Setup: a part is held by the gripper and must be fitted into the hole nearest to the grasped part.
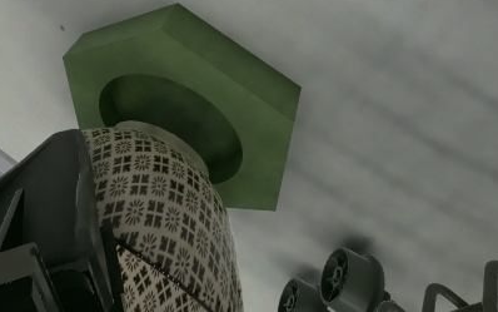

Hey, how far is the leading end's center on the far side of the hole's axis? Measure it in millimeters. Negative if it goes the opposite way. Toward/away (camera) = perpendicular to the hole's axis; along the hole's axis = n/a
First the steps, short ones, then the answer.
Leading end at [158, 154], hole at [165, 132]
Gap along the axis ≈ 6.2 mm
Pushed straight in, it lands at [163, 144]
Its miss has a component of 11.5 px further from the camera
Scale that way ≈ 1.11 px/mm
Offset = 11.5 / 1.11 = 10.4 mm
=> 10.4
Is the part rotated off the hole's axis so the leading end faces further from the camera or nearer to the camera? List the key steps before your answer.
Leading end at [158, 154]
30 mm back along its center line: [133, 207]
If it were straight, that would be at [134, 204]
The difference has a component of 3.3 px further from the camera
At about 0.97 px/mm, that's 3.3 / 0.97 = 3.4 mm
Its back end leans asin(3.4 / 30) = 7° that way, so its leading end points nearer to the camera
=> nearer
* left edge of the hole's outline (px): [99, 96]
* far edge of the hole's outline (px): [147, 168]
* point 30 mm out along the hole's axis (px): [140, 181]
